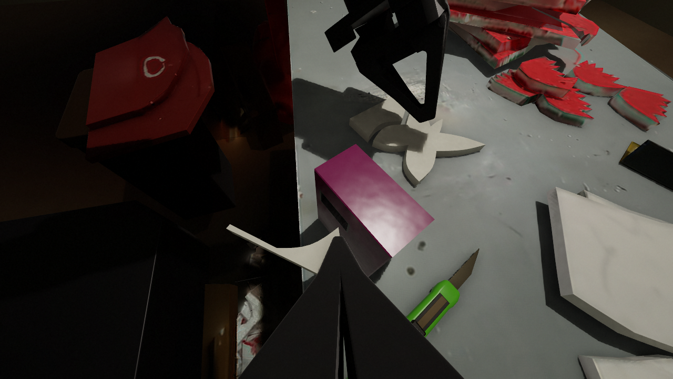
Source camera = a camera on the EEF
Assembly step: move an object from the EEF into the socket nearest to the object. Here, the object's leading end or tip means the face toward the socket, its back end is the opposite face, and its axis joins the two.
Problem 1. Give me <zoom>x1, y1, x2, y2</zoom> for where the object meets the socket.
<zoom>300, 160, 420, 280</zoom>
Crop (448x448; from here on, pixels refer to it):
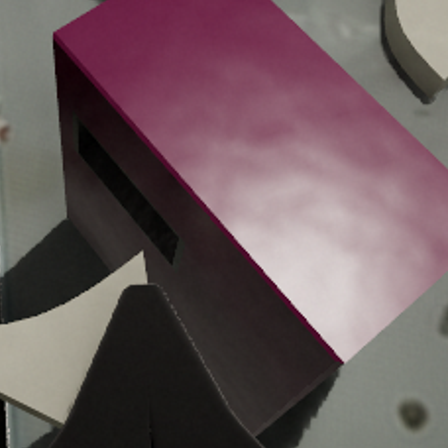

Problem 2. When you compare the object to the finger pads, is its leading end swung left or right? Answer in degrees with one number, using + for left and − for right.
-27

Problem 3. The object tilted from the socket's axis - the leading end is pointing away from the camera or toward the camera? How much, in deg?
Away, 6°

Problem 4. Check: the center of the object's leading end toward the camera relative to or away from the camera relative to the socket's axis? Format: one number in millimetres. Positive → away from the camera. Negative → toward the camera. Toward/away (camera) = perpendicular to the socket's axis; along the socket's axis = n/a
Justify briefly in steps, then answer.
Leading end at (143, 260), socket at (124, 192)
Gap along the axis ≈ 6.0 mm
Pushed straight in, it lands at (174, 237)
Its miss has a component of 13.6 px toward the camera
Scale that way ≈ 1.75 px/mm
Offset = 13.6 / 1.75 = 7.8 mm
=> -7.8

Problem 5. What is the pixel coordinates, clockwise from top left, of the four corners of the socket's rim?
(77, 117), (178, 237), (171, 265), (78, 153)

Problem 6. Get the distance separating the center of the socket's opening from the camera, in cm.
13.4 cm
